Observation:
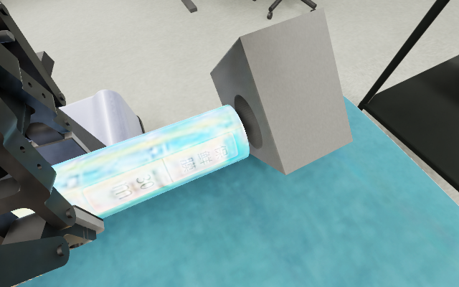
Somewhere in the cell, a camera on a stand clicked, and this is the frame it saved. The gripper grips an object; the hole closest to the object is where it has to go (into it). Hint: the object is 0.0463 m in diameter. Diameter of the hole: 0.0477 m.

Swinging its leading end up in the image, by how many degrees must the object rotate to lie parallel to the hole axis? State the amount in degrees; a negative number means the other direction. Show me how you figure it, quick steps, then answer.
Leading end at (236, 131)
50 mm back along its center line: (178, 153)
If it were straight, that would be at (179, 156)
The difference has a component of 2.9 px up in the image
At about 1.28 px/mm, that's 2.9 / 1.28 = 2.3 mm
Its back end leans asin(2.3 / 50) = 3° that way, so its leading end points down in the image
Answer: 3

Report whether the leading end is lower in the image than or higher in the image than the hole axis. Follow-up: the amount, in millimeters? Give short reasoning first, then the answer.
Leading end at (236, 131), hole at (247, 122)
Gap along the axis ≈ 9.9 mm
Pushed straight in, it lands at (246, 126)
Its miss has a component of 3.4 px down in the image
Scale that way ≈ 1.21 px/mm
Offset = 3.4 / 1.21 = 2.8 mm
Answer: Lower, 2.8 mm

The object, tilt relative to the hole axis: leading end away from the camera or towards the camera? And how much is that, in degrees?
Away, 3 deg
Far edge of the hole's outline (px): (240, 126)
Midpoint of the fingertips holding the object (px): (82, 194)
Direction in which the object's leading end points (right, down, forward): [0.90, -0.36, 0.23]
